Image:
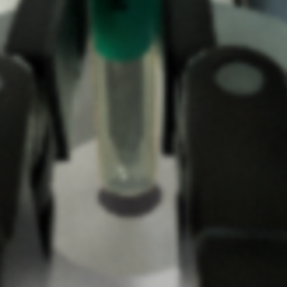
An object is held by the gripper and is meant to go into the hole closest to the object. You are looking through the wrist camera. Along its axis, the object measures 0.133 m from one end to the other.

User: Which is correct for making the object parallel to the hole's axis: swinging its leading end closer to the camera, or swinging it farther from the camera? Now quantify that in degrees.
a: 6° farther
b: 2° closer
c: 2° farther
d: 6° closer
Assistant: d

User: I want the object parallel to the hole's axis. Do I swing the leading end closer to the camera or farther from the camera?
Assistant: Closer

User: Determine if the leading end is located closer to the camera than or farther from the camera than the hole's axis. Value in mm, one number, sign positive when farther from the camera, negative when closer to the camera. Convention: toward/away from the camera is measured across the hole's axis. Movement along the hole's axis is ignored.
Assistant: -2.0

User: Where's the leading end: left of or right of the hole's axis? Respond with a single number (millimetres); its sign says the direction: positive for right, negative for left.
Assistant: -0.2

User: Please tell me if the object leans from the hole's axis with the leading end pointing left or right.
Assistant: Left

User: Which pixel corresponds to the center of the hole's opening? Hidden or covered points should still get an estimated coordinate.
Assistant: (130, 195)

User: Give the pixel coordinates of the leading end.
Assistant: (128, 188)

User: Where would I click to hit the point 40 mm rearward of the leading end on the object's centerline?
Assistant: (124, 61)

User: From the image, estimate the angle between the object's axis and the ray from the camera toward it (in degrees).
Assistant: 38°

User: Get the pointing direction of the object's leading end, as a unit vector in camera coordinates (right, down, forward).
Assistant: [0.06, 0.79, 0.62]

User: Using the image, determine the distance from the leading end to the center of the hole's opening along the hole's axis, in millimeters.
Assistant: 4.6 mm

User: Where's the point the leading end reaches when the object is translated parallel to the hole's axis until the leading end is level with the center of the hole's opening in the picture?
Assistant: (129, 201)

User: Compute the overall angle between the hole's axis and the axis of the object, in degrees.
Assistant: 6°
